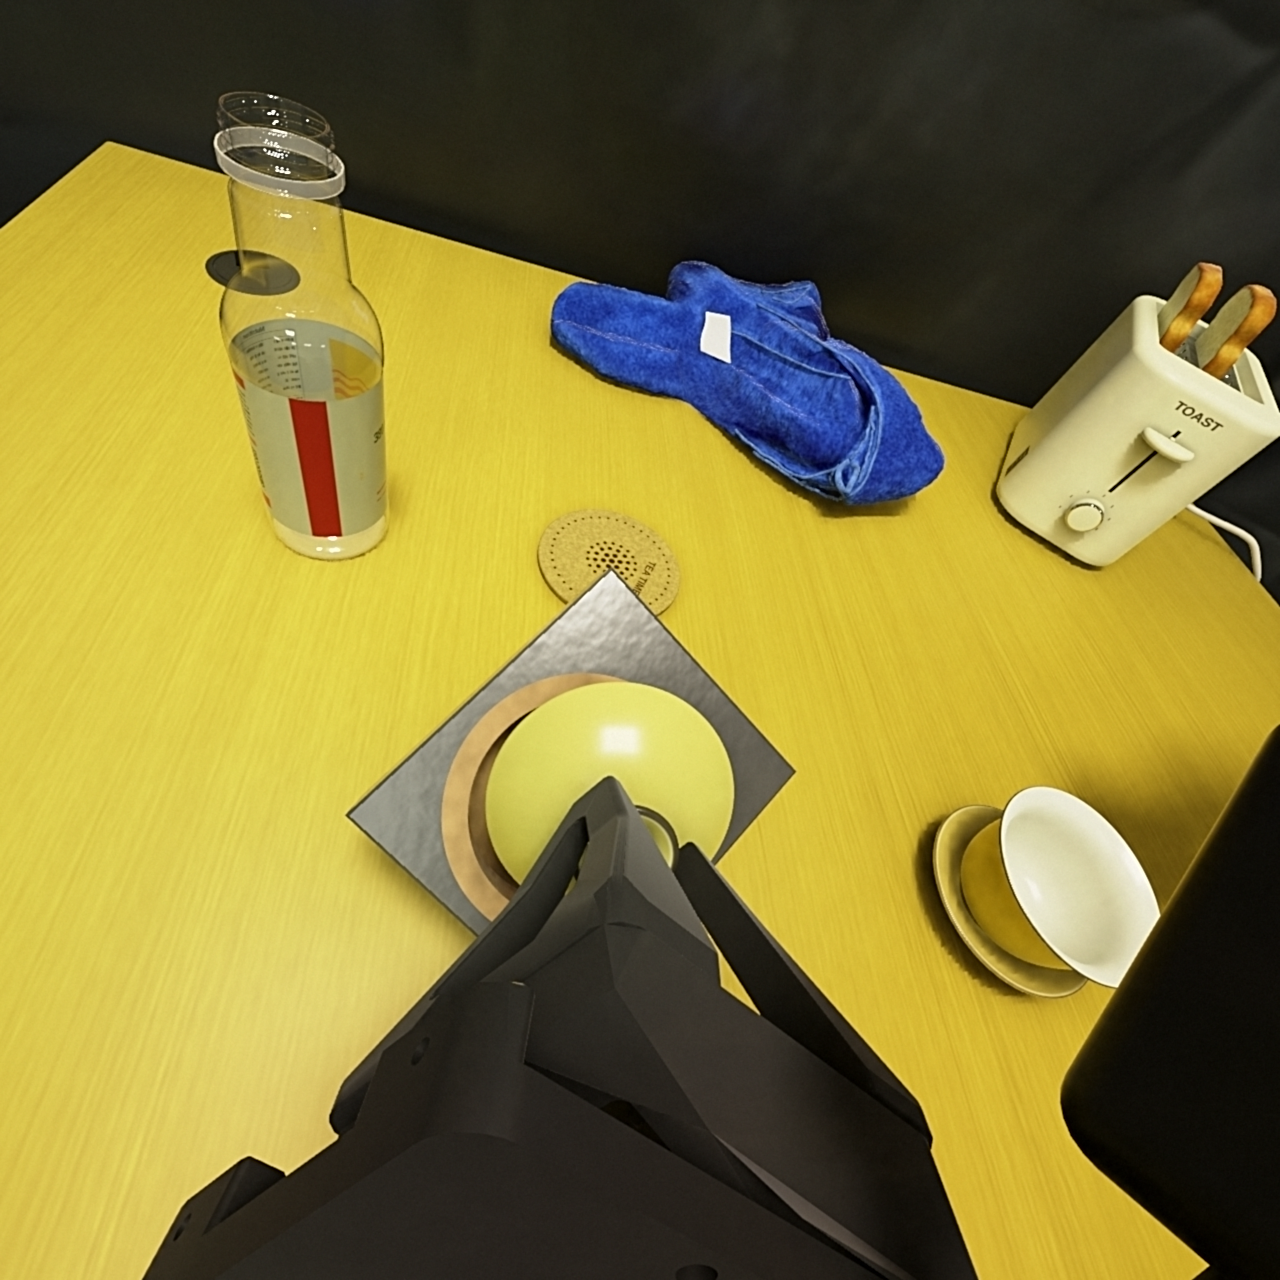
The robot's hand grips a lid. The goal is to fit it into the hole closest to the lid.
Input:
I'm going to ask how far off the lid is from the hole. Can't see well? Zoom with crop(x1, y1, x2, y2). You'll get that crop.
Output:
crop(300, 530, 830, 1060)
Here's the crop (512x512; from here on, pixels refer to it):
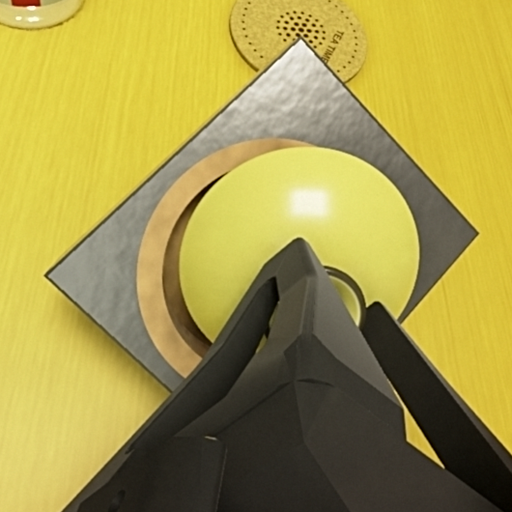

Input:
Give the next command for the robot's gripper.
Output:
Swing the lid's rear end 7.0 degrees right and 13.7 degrees up in the image, pivoting on its leading end. Shift the lid 4 mm left and 8 mm down in the image. Then slide it straight in.

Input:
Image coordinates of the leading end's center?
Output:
[302, 261]

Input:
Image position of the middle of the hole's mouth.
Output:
[272, 268]

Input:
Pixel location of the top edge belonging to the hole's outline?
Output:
[273, 161]

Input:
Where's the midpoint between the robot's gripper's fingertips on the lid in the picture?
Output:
[325, 283]

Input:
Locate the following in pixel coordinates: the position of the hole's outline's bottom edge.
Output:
[272, 376]

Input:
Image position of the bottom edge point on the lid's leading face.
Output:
[299, 369]

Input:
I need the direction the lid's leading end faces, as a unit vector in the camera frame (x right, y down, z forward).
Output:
[-0.15, -0.19, 0.97]

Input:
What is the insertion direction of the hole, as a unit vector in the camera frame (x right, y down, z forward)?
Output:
[-0.27, 0.05, 0.96]

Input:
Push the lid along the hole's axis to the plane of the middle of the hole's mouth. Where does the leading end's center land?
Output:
[283, 245]
